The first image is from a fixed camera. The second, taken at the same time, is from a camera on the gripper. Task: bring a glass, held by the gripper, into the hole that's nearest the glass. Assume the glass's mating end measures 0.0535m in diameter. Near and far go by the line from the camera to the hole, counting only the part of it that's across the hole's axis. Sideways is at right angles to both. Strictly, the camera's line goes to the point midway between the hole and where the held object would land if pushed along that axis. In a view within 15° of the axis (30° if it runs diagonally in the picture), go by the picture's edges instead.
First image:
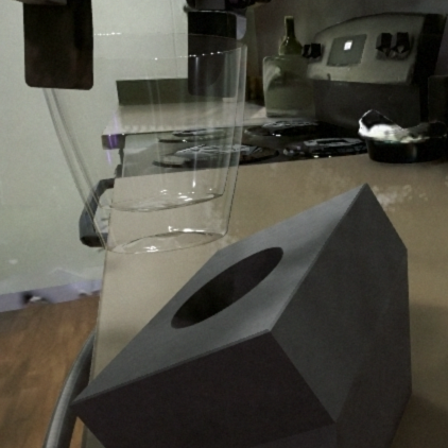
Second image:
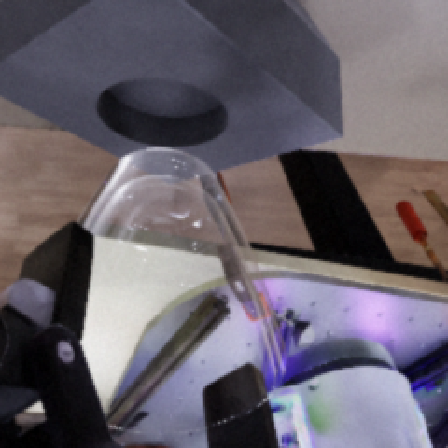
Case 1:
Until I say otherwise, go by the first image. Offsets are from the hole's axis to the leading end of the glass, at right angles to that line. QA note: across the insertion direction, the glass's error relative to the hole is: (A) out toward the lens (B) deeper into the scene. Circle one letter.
A
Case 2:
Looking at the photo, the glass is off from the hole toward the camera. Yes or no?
Yes
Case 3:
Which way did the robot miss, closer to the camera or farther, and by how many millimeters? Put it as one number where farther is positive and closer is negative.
-3.1 mm
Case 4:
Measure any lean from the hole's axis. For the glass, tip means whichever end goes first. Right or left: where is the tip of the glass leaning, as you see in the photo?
left
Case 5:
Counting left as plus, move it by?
-9.1 mm
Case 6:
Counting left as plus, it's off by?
9.1 mm
